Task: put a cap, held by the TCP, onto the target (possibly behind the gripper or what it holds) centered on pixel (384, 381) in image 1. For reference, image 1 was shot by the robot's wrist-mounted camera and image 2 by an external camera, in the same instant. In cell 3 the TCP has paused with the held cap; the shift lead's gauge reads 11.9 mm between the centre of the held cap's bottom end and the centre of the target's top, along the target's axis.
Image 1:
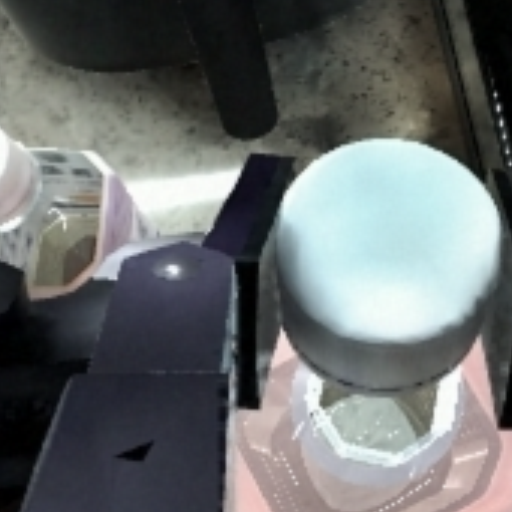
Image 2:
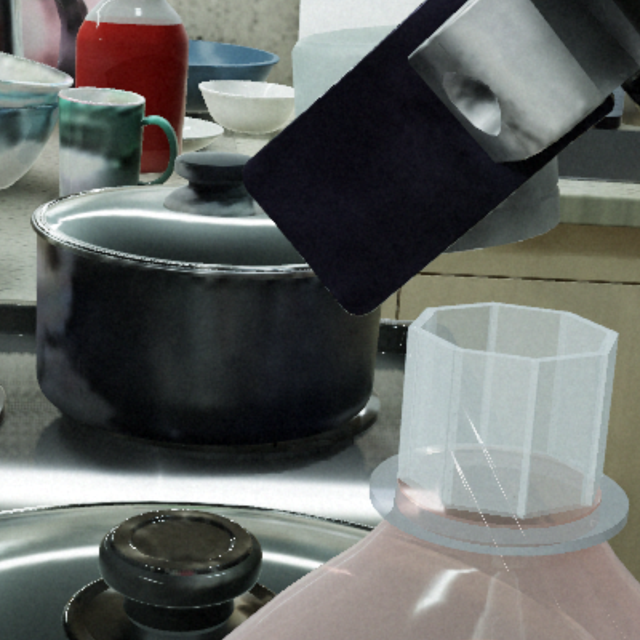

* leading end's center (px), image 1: (382, 298)
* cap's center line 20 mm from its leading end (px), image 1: (389, 245)
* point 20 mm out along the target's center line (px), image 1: (391, 363)
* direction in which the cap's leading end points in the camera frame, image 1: [-0.02, 0.42, 0.91]
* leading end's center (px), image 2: (430, 228)
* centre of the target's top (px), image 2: (513, 328)
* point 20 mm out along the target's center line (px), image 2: (530, 169)
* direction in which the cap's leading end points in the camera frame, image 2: [0.04, 0.95, 0.31]
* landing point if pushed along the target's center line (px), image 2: (422, 322)
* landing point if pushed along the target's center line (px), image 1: (379, 314)
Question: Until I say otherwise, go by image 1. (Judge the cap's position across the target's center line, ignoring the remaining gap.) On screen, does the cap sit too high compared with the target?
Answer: Yes
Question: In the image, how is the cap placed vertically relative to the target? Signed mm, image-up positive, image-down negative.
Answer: +11.3 mm
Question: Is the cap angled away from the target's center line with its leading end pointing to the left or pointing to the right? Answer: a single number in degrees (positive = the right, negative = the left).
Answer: 0
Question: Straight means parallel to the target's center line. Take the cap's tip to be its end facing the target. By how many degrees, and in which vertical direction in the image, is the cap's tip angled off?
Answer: 7° down
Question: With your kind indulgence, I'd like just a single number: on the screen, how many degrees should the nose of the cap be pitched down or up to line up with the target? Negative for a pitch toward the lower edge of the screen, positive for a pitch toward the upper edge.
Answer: +7°
